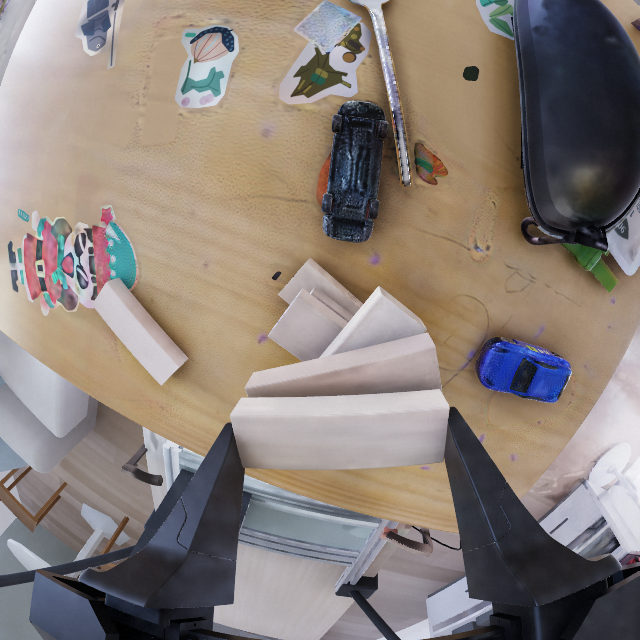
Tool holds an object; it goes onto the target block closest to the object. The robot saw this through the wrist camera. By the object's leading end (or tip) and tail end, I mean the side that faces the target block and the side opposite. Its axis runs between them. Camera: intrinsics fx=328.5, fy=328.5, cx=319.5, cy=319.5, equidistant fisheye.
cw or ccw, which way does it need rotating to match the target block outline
ccw
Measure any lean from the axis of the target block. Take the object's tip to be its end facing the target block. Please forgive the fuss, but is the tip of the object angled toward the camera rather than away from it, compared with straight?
No
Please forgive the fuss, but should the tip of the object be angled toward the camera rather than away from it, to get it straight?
Yes
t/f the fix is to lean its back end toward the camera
false
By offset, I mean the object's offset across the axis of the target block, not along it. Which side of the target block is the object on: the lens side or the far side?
the far side
